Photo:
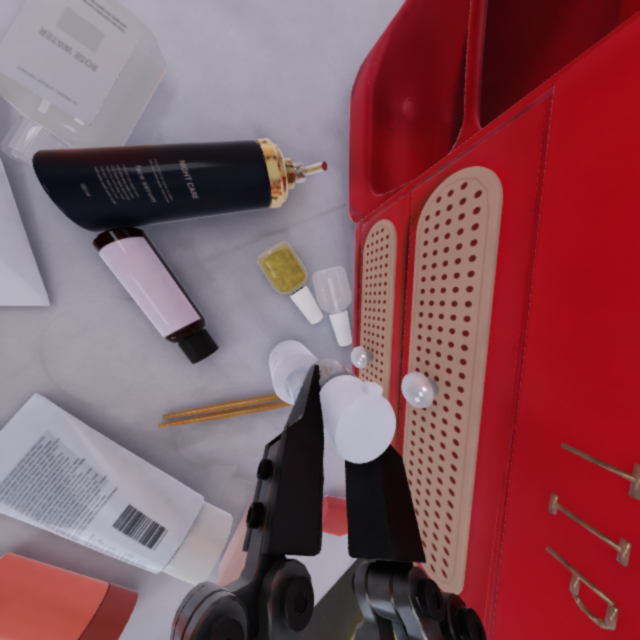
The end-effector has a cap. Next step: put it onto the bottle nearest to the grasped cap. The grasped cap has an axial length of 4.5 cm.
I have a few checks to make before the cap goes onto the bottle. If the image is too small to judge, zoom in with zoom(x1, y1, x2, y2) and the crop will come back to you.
zoom(230, 310, 390, 470)
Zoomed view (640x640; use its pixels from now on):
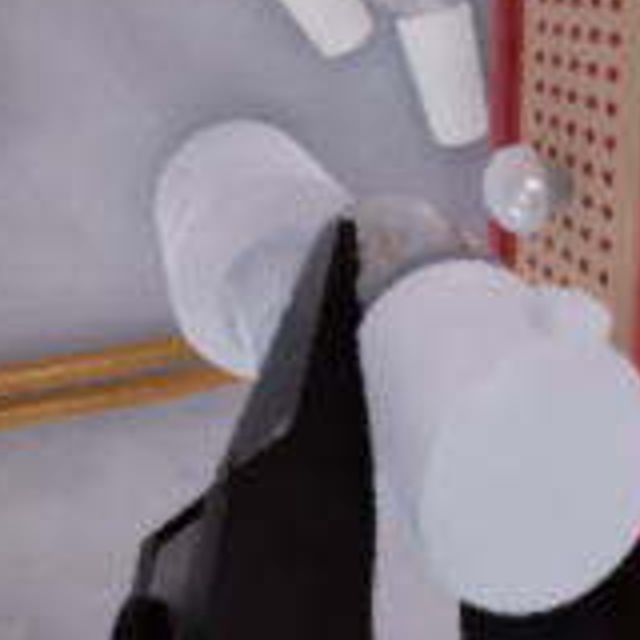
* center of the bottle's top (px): (316, 345)
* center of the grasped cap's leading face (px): (376, 283)
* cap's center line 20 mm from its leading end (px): (434, 349)
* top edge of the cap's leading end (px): (376, 193)
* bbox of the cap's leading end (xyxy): [286, 193, 461, 372]
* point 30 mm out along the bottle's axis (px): (380, 465)
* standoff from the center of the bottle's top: 13.2 mm
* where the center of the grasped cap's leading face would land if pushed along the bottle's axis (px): (349, 249)
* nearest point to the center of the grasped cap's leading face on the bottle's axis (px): (340, 390)
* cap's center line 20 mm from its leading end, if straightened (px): (433, 353)

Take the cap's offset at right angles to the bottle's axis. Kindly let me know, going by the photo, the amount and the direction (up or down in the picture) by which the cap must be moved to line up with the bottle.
Down, 14.3 mm

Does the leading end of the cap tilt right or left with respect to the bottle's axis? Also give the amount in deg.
0.1 degrees left
